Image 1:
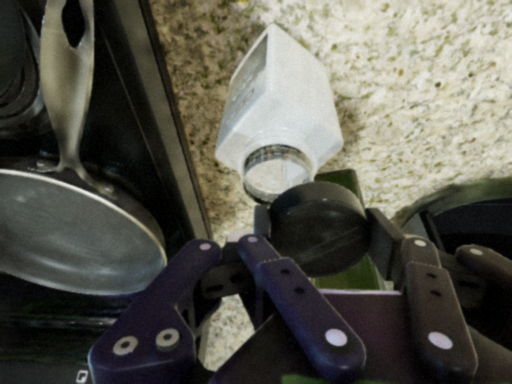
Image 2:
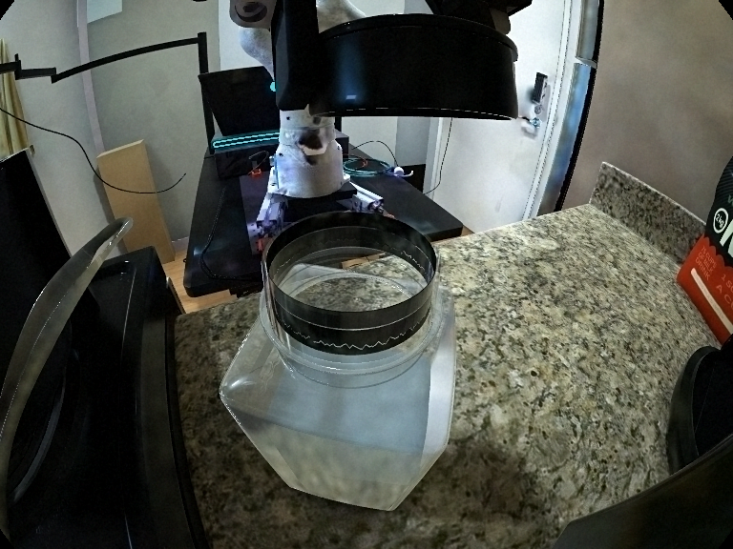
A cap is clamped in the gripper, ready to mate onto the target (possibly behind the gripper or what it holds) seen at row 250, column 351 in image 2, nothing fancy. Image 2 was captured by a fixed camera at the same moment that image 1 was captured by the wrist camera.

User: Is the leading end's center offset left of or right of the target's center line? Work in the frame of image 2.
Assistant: Right
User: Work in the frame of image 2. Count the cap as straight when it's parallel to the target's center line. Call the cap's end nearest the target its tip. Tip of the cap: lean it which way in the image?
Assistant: Left
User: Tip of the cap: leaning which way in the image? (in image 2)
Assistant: Right
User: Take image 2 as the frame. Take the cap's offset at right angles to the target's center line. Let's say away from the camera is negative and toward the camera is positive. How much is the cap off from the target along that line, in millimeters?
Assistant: -16.6 mm
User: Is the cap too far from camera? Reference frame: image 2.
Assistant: Yes
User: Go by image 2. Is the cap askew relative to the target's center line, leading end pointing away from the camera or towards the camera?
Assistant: Towards
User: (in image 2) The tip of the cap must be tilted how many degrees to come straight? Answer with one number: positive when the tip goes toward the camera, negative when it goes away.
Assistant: -11°
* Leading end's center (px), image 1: (313, 220)
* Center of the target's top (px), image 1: (277, 185)
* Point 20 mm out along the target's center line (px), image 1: (277, 208)
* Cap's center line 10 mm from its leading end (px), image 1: (315, 232)
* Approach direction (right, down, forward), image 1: [0.05, -0.73, 0.68]
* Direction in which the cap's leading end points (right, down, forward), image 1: [0.03, -0.58, 0.81]
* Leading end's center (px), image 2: (413, 113)
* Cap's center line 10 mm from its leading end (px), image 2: (413, 78)
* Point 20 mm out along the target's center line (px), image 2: (352, 180)
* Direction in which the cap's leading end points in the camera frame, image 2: [0.03, 0.89, 0.46]
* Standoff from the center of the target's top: 34.5 mm
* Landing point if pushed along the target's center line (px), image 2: (402, 224)
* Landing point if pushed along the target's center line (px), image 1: (309, 178)
